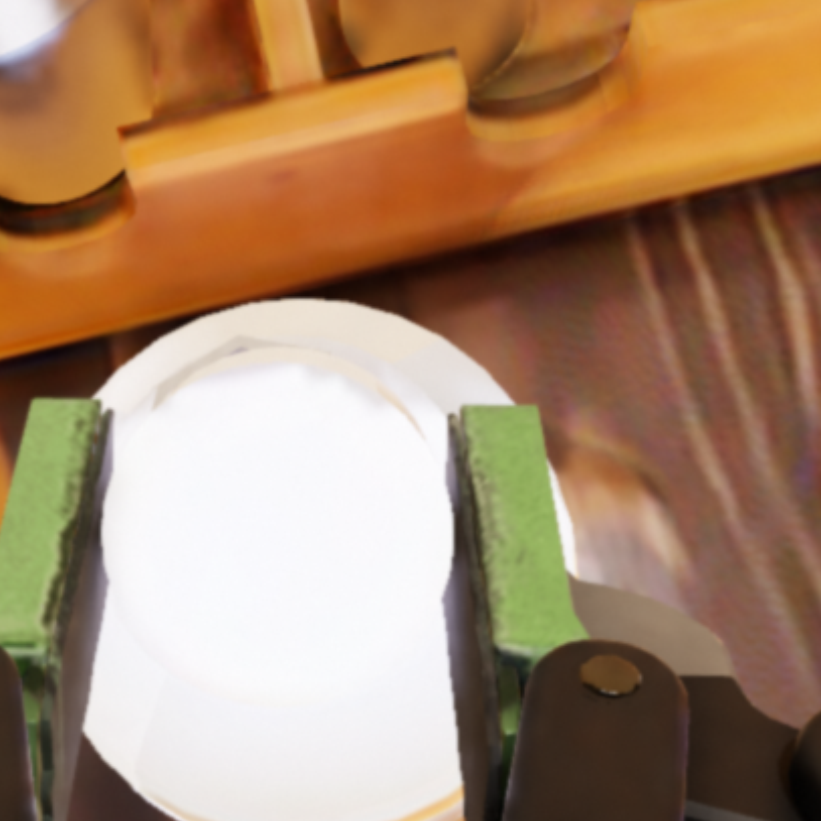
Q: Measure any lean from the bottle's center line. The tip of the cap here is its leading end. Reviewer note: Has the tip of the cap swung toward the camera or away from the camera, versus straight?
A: The tip has swung 24° away from the camera.
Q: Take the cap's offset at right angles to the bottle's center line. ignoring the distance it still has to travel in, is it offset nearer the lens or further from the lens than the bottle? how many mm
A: nearer the lens, 8.8 mm
